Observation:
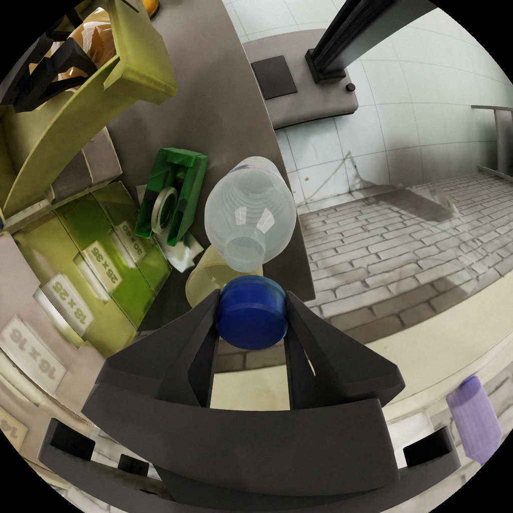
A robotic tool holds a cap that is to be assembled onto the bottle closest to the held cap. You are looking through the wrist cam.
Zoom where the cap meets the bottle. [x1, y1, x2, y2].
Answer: [180, 210, 340, 370]
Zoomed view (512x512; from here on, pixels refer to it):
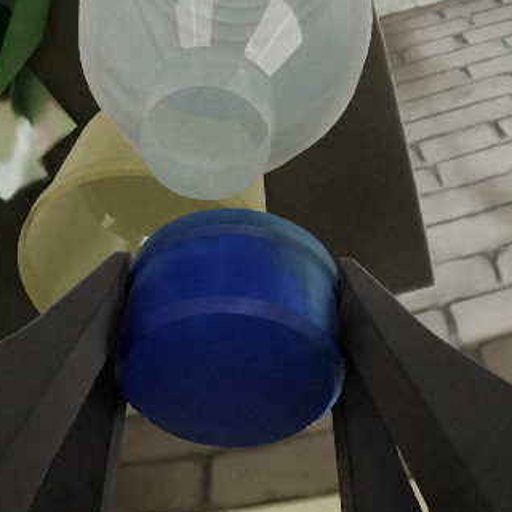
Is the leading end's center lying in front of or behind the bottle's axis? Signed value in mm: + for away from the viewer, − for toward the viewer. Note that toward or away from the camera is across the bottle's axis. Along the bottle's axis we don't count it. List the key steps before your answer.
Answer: Leading end at [233, 295], bottle at [205, 145]
Gap along the axis ≈ 32.5 mm
Pushed straight on, it lands at [239, 187]
Its miss has a component of 37.4 px away from the viewer
Scale that way ≈ 4.23 px/mm
Offset = 37.4 / 4.23 = 8.8 mm
So: 8.8
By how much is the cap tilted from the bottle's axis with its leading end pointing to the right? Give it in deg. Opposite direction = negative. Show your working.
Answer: Leading end at [233, 295]
20 mm back along its center line: [228, 387]
If it were straight, that would be at [228, 388]
The difference has a component of 0.2 px to the right
At about 6.99 px/mm, that's 0.2 / 6.99 = 0.0 mm
Its back end leans asin(0.0 / 20) = 0° that way
So: 0
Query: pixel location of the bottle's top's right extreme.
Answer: [271, 152]
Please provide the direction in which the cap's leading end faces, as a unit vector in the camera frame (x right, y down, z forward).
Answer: [0.02, -0.50, 0.87]
